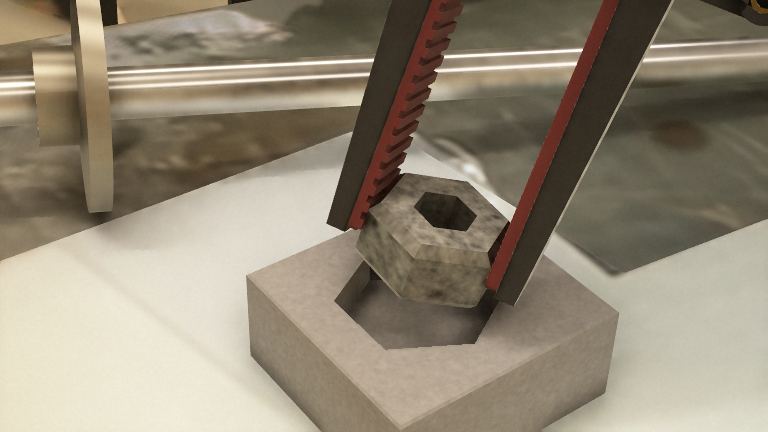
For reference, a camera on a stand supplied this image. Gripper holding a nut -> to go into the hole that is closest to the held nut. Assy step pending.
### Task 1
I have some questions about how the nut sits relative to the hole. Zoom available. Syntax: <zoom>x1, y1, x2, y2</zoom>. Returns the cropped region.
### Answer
<zoom>250, 142, 540, 432</zoom>
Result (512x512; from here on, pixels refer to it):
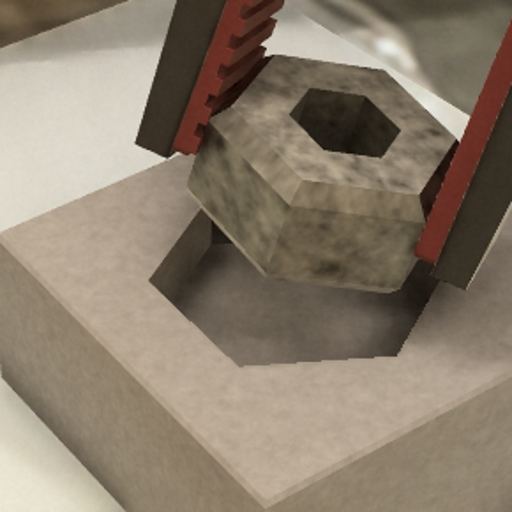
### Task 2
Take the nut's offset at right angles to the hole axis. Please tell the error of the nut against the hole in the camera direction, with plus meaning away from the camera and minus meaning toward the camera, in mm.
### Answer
+2.0 mm
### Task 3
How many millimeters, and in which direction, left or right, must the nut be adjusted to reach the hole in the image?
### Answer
1.1 mm, left
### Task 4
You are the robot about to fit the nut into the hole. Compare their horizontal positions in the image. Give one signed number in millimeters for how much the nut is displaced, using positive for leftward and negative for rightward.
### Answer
-1.1 mm
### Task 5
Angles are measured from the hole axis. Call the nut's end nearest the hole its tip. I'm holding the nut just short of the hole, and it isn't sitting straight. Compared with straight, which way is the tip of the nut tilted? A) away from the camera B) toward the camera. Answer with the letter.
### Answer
B
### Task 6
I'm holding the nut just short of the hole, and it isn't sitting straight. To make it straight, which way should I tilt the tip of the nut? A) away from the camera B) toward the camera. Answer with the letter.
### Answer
A
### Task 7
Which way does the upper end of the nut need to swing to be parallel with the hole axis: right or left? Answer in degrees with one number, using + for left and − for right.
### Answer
+13
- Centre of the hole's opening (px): (300, 271)
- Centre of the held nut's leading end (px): (312, 215)
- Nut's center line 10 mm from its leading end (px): (333, 156)
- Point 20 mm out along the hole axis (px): (306, 151)
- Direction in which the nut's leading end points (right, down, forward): [-0.25, 0.78, 0.57]
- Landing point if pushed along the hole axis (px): (309, 261)
